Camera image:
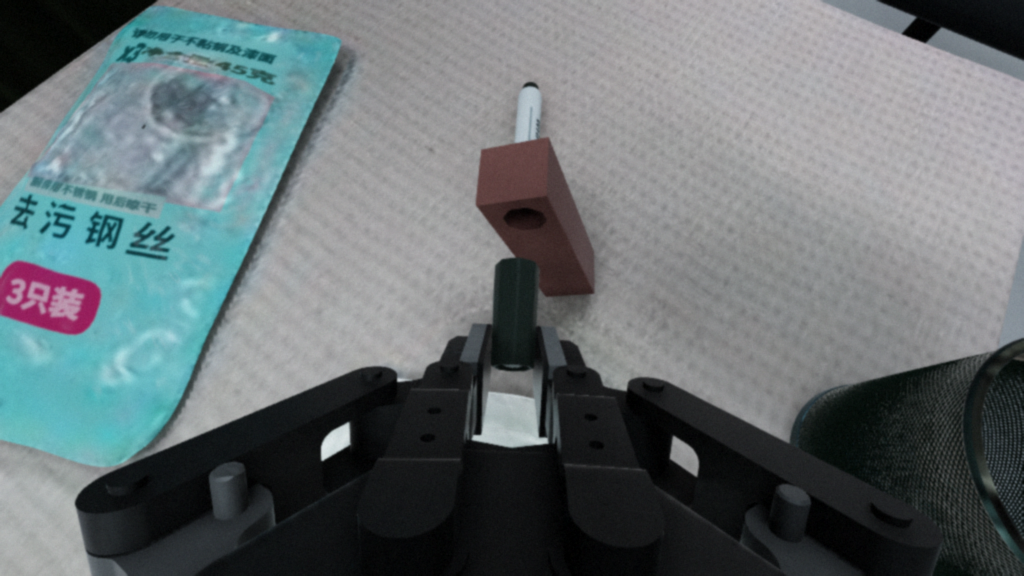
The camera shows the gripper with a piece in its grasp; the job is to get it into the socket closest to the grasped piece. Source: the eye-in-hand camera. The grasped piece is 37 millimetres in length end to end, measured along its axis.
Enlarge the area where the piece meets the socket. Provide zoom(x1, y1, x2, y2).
zoom(390, 190, 650, 450)
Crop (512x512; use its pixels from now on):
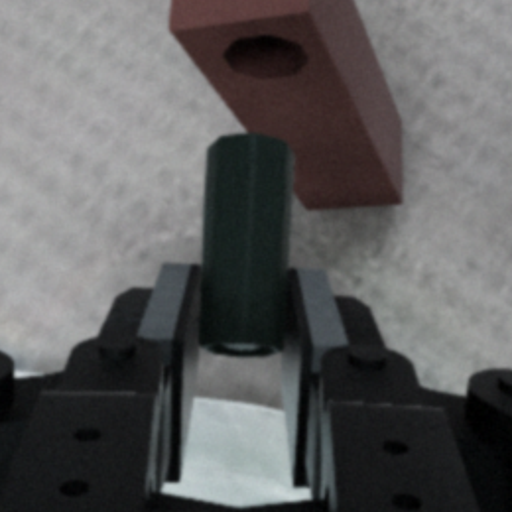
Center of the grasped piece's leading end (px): (250, 150)
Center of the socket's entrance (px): (265, 58)
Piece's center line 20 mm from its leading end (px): (245, 255)
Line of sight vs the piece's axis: 66°
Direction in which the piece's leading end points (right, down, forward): [0.05, -0.93, 0.37]
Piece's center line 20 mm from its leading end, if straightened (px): (244, 255)
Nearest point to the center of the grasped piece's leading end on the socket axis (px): (259, 165)
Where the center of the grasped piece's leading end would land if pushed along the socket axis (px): (257, 40)

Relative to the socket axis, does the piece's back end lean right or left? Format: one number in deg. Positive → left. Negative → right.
-1

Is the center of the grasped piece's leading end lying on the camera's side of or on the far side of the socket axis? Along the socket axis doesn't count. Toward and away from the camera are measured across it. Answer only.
Camera's side

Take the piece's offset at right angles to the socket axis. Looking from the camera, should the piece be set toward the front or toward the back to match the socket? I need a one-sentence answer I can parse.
It should be set toward the back.
